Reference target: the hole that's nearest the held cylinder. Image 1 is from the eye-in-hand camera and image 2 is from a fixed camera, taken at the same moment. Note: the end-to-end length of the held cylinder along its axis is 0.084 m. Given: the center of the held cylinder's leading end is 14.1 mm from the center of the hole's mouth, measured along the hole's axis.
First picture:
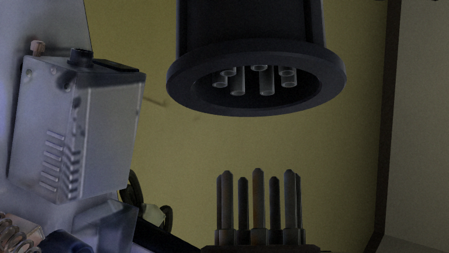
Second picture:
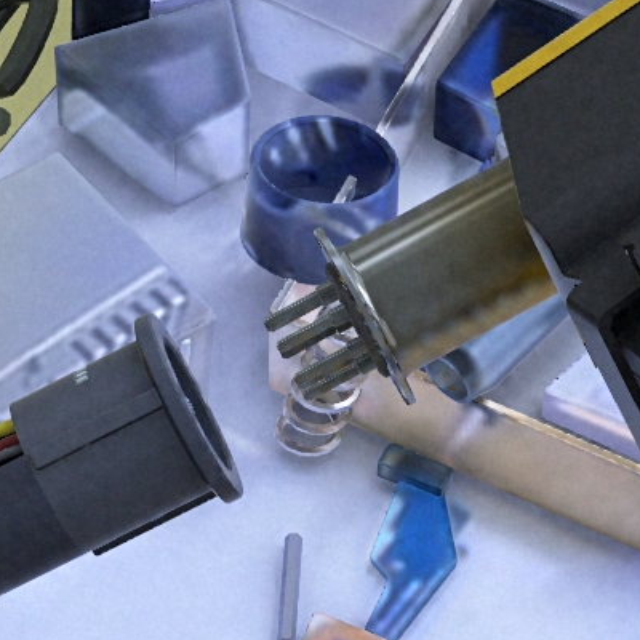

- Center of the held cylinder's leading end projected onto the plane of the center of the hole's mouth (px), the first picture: (255, 90)
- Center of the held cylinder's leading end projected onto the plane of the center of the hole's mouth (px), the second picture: (196, 403)
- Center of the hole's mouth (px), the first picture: (255, 90)
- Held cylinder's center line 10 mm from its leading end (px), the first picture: (259, 236)
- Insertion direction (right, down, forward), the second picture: [-0.89, 0.45, 0.09]
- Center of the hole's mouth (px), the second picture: (196, 403)
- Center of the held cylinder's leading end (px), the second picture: (283, 360)
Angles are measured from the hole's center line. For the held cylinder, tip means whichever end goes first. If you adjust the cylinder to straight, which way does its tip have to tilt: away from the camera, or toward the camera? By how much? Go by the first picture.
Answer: Away from the camera, 4 degrees
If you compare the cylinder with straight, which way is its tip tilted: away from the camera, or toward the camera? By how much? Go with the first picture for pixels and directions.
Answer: Toward the camera, 4 degrees
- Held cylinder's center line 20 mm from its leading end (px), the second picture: (405, 294)
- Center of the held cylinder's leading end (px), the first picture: (258, 173)
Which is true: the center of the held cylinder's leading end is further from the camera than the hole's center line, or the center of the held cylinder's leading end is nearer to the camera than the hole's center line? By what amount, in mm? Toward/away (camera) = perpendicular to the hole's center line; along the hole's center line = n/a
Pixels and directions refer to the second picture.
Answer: 0.0 mm
